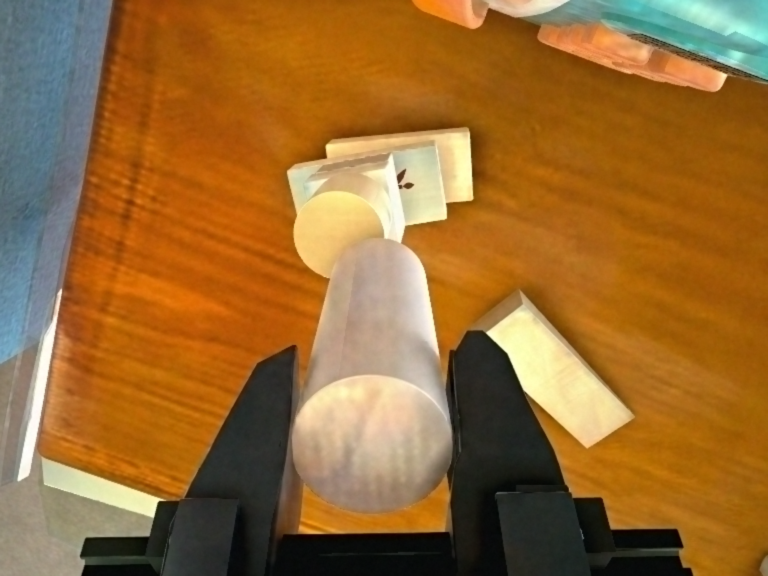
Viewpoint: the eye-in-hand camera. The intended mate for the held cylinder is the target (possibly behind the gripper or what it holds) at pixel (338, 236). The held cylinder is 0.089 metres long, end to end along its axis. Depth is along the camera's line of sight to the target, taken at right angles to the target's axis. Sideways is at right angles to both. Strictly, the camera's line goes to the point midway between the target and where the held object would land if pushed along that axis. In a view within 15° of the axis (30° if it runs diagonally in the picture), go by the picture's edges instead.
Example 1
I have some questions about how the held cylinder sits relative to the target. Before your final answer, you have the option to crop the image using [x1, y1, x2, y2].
[170, 100, 610, 540]
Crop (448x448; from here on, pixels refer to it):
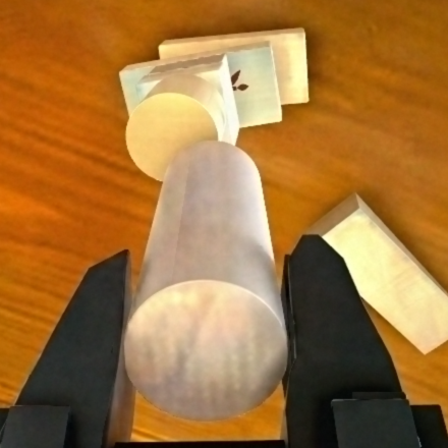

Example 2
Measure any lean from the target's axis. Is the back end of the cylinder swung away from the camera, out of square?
No

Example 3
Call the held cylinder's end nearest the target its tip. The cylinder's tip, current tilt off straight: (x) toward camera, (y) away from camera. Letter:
y

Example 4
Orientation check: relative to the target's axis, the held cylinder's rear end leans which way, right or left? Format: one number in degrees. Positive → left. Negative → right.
-4

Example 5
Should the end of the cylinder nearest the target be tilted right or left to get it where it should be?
right

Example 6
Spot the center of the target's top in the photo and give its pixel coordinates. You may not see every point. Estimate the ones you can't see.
[172, 139]

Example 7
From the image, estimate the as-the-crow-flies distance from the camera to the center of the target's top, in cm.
20.5 cm

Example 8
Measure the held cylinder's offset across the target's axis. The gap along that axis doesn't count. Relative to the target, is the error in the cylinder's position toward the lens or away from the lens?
Away from the lens

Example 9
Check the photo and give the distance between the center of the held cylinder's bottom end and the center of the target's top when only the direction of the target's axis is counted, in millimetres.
8.1

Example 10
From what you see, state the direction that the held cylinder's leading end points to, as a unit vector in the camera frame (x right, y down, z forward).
[0.01, -0.35, 0.94]

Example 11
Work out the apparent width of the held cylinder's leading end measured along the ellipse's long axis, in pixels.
97

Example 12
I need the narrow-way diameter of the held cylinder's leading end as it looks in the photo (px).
91

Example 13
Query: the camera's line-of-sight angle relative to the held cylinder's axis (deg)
20

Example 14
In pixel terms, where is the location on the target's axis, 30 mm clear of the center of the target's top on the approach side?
[154, 171]

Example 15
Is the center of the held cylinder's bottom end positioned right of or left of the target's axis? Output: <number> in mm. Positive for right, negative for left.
16.9

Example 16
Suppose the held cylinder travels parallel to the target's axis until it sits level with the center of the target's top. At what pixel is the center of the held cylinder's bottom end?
[214, 177]

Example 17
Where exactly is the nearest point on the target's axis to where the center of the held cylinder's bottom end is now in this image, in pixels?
[167, 147]

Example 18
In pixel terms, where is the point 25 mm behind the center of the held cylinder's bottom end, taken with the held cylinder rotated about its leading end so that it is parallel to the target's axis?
[203, 219]

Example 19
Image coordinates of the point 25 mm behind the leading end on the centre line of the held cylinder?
[210, 218]

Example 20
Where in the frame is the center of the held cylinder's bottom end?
[212, 186]
